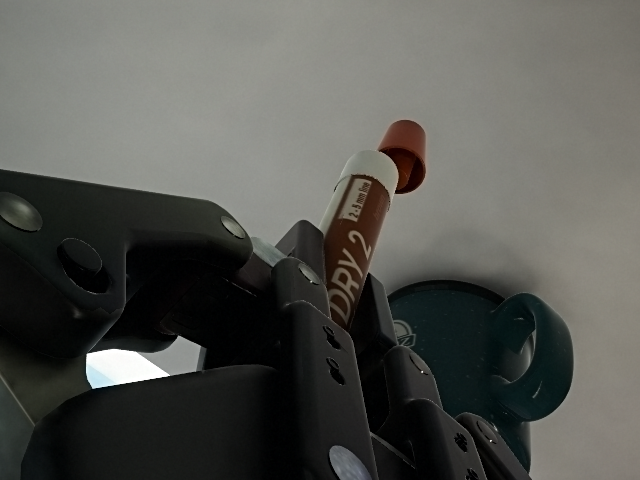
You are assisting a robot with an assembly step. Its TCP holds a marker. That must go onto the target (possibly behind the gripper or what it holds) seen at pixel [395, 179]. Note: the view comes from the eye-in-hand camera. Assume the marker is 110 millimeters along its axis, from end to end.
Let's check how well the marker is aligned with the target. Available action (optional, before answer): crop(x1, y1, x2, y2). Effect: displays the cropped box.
crop(330, 110, 450, 230)
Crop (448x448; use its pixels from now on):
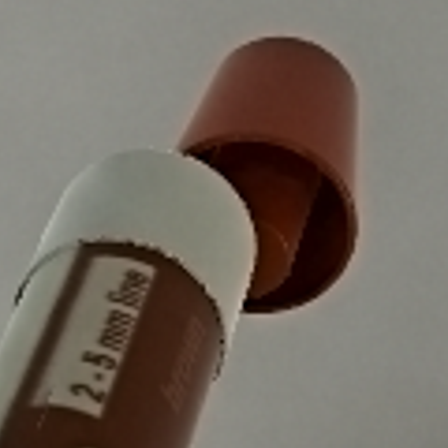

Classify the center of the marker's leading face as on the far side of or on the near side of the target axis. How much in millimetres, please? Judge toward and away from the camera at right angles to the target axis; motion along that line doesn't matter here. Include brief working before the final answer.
Leading end at [155, 235], target at [243, 258]
Gap along the axis ≈ 4.1 mm
Pushed straight on, it lands at [163, 211]
Its miss has a component of 25.3 px to the near side
Scale that way ≈ 9.67 px/mm
Offset = 25.3 / 9.67 = 2.6 mm
Answer: 2.6 mm to the near side

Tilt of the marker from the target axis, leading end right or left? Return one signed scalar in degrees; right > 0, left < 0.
2

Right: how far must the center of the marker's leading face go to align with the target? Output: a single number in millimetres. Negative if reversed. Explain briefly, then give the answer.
Leading end at [155, 235], target at [243, 258]
Gap along the axis ≈ 4.1 mm
Pushed straight on, it lands at [163, 211]
Its miss has a component of 89.7 px left
Scale that way ≈ 11.39 px/mm
Offset = 89.7 / 11.39 = 7.9 mm
Answer: 7.9

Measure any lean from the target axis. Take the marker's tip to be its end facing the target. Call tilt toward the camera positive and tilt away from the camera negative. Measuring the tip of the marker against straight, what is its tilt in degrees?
-2°

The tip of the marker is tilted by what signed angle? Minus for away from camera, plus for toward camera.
-2°

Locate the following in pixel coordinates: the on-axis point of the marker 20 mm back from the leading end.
[111, 355]

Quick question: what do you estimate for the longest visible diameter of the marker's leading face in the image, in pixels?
205

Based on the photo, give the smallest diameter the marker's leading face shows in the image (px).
178

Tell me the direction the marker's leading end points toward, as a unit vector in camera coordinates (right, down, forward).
[0.24, -0.56, 0.79]

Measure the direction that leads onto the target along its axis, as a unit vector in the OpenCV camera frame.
[0.22, -0.60, 0.77]

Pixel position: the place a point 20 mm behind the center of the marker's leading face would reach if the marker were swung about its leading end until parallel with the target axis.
[116, 365]
